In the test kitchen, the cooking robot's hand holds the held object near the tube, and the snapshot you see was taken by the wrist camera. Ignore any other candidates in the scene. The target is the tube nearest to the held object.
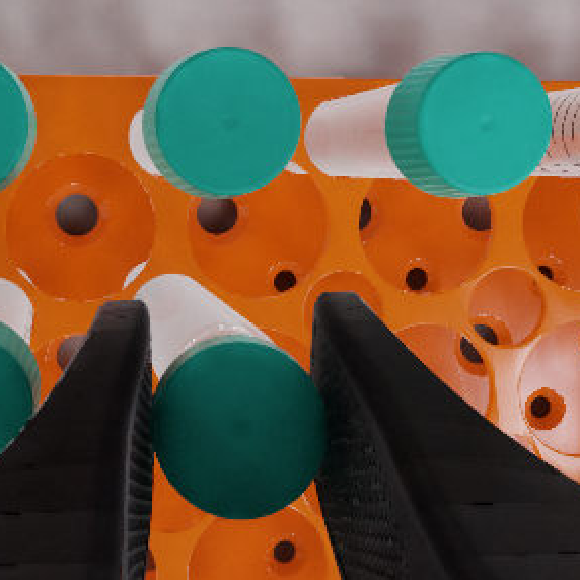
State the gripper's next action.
Tilt the held object's back end 8° right and 11° down in the image, pivoting on its leading end. Move the held object 0.8 mm right and 2.6 mm up in the image. Then push it straight on.

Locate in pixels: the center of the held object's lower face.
(235, 420)

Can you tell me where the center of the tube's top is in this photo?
(227, 382)

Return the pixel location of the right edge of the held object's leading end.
(320, 418)

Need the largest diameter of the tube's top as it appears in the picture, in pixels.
123 px

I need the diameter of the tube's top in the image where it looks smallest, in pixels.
117 px

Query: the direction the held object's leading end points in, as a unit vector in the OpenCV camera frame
[0.00, 0.14, 0.99]

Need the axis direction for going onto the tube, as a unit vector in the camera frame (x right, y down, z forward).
[-0.14, -0.05, 0.99]

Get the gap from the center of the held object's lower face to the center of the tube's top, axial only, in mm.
9.5 mm

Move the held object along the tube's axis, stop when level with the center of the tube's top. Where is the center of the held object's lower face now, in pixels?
(221, 401)

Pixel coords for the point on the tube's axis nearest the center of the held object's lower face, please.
(241, 400)

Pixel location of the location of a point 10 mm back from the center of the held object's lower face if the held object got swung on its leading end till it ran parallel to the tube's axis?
(252, 445)

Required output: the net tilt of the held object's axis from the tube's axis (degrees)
13°
